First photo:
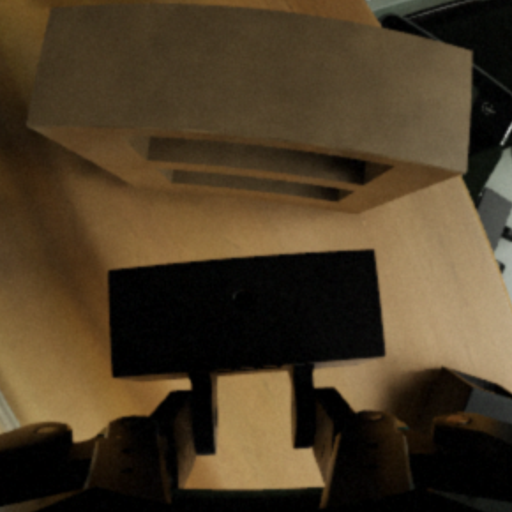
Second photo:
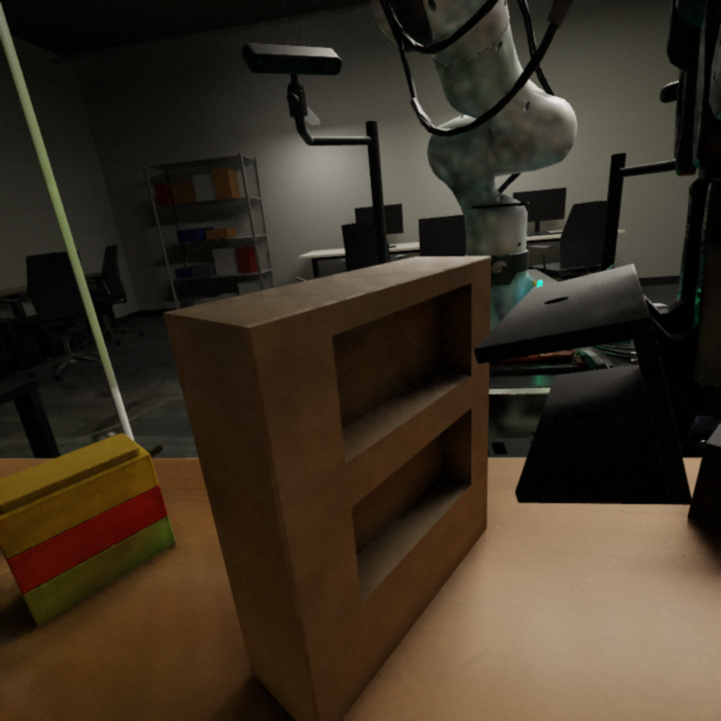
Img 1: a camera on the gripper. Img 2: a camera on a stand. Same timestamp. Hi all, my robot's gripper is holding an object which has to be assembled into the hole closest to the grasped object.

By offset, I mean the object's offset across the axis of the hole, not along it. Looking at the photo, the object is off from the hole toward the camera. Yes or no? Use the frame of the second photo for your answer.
Yes
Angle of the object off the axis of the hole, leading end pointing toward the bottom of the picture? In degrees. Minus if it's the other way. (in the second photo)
20
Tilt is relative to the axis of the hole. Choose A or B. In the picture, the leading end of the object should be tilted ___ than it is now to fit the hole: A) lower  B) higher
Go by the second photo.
B
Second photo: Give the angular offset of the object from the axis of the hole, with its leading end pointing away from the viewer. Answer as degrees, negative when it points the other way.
-4
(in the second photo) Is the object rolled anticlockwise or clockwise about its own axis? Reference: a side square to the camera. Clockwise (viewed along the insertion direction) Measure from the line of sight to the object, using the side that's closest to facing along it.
Anticlockwise
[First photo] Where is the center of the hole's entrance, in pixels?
(255, 158)
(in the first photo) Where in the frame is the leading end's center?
(241, 273)
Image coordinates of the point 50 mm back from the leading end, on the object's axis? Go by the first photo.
(253, 435)
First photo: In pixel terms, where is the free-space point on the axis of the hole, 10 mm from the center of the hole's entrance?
(251, 189)
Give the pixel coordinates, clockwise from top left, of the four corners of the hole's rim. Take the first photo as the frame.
(117, 134), (395, 166), (363, 185), (146, 160)
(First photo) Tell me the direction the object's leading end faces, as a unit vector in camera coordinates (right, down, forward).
[-0.08, -0.99, 0.09]
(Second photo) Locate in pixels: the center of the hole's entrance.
(418, 359)
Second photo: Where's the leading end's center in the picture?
(526, 370)
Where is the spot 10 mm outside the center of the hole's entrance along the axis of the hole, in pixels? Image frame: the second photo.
(443, 364)
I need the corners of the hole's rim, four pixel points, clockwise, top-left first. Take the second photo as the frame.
(331, 333), (471, 282), (471, 376), (345, 463)
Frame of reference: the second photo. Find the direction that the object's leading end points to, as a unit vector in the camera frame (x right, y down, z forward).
[-0.81, 0.18, 0.56]
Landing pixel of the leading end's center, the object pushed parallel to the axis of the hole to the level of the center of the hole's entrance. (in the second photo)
(417, 352)
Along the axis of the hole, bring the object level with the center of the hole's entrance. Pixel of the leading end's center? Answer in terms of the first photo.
(255, 157)
